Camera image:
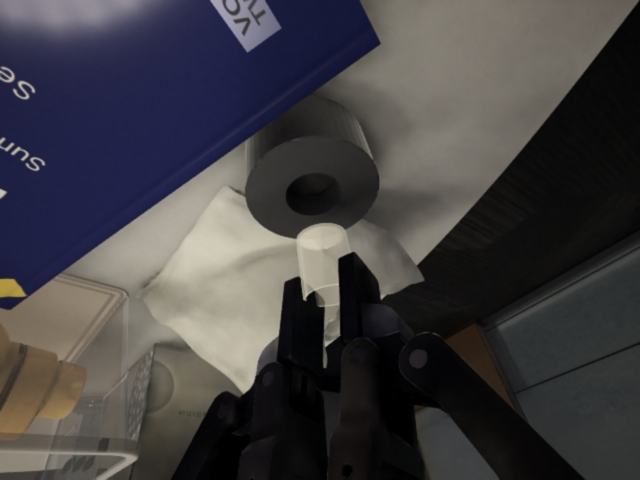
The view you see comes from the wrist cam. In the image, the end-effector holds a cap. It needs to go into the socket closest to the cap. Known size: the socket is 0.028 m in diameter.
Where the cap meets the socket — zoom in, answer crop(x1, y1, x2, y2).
crop(190, 140, 410, 360)
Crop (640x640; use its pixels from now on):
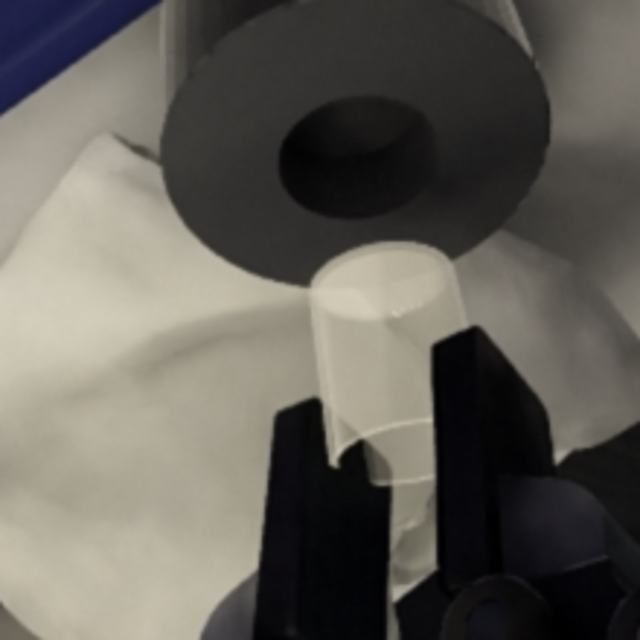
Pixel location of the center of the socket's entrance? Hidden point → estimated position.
(359, 161)
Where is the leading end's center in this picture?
(381, 279)
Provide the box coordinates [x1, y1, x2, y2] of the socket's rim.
[277, 95, 439, 219]
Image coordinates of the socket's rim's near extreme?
(347, 97)
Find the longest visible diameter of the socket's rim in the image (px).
163
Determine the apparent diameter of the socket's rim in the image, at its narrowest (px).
122
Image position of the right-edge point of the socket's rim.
(440, 146)
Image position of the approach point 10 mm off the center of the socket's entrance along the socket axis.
(367, 201)
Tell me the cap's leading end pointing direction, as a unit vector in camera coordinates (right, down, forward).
[-0.15, -0.85, 0.50]
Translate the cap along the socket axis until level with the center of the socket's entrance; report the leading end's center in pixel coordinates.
(359, 162)
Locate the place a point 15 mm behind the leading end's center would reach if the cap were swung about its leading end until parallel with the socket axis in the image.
(395, 355)
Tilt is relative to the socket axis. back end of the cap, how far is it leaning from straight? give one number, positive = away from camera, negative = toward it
+11°
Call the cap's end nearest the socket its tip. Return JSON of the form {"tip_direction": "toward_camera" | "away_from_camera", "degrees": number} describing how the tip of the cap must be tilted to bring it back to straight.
{"tip_direction": "away_from_camera", "degrees": 11}
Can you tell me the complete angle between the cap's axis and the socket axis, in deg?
11
